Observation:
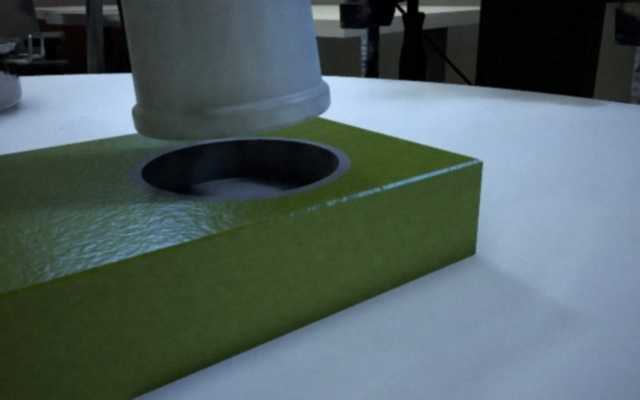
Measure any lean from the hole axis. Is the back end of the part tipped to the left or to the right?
left
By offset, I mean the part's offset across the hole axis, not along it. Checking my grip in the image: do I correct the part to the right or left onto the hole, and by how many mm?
Right, 0.9 mm
